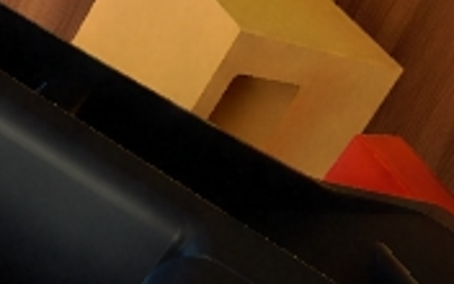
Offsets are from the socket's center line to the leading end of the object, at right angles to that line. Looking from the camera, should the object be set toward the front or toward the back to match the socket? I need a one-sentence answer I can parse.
It should be set toward the front.
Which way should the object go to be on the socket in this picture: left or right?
left
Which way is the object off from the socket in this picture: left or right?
right
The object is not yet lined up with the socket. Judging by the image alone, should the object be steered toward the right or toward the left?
Toward the left
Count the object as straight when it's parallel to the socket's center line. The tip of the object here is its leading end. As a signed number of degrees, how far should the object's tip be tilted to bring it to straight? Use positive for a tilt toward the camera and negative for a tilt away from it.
-5.6°
